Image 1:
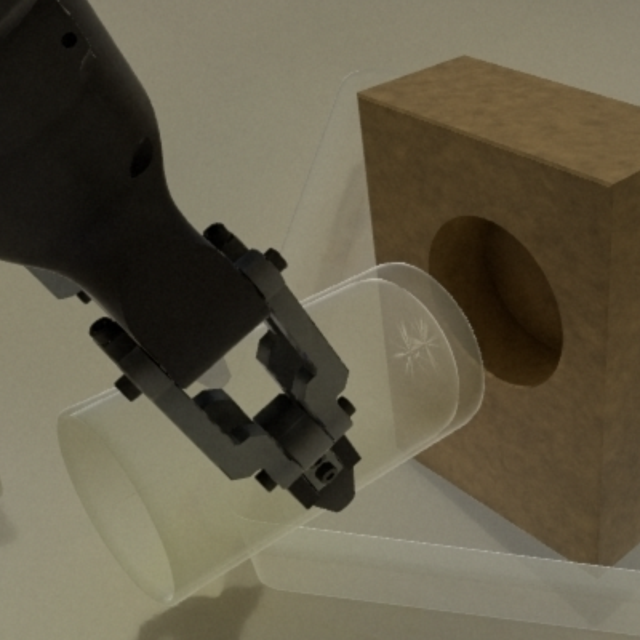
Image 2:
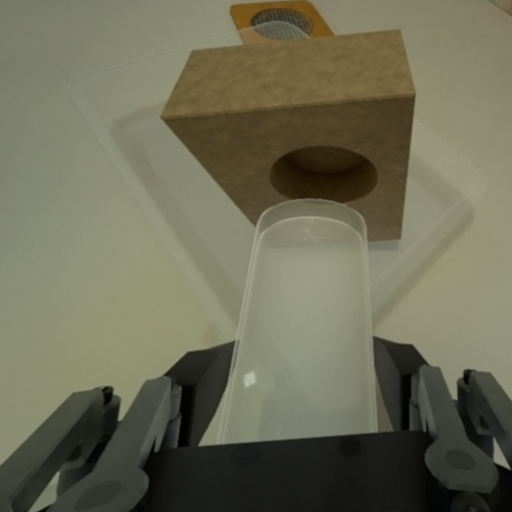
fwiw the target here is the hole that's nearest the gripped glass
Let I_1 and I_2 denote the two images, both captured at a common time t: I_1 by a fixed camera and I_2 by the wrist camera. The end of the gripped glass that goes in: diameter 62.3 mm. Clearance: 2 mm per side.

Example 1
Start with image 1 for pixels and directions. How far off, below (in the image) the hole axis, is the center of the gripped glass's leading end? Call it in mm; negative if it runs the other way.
0
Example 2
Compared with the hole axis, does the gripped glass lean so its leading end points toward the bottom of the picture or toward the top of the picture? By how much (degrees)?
1° down
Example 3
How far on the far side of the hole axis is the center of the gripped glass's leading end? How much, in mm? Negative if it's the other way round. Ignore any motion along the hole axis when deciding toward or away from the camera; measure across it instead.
10
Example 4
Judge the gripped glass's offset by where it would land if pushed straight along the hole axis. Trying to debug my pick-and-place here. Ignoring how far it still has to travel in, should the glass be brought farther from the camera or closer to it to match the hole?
Closer
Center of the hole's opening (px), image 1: [492, 304]
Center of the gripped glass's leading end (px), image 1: [427, 342]
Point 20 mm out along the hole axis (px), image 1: [451, 327]
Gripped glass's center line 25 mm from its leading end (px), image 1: [371, 372]
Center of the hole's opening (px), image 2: [324, 181]
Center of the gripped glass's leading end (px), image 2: [313, 223]
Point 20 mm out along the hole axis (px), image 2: [324, 209]
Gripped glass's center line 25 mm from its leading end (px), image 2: [310, 265]
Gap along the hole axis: 25 mm
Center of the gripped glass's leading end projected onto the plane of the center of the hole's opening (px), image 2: [315, 188]
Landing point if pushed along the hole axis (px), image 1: [477, 313]
